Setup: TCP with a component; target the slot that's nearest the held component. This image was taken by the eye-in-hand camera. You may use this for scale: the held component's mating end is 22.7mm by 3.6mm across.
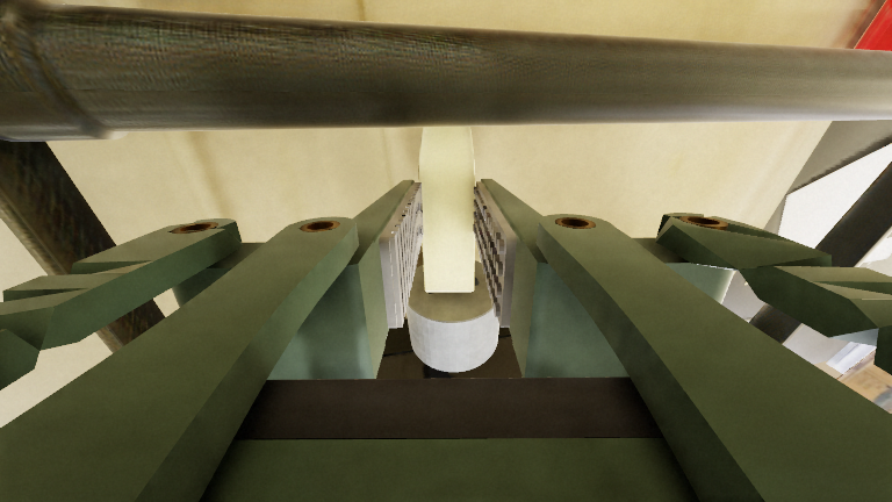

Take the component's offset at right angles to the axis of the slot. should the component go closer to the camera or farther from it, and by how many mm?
farther from the camera, 8.2 mm

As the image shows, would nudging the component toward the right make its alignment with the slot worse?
No

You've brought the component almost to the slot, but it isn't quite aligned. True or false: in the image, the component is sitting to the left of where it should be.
True

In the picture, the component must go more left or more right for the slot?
More right

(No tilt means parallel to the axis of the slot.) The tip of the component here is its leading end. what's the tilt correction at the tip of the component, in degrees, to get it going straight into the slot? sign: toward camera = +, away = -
-15°

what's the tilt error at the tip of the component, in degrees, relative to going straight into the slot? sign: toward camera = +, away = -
+15°

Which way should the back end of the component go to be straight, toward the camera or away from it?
Toward the camera, by 15°.

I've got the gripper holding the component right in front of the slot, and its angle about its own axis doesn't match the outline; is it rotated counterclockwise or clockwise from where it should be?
It's rotated 14° clockwise from where it should be.

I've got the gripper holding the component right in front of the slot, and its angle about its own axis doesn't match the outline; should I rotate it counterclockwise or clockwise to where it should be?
Rotate it 14° counterclockwise.

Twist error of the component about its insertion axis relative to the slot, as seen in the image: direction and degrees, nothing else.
clockwise 14°
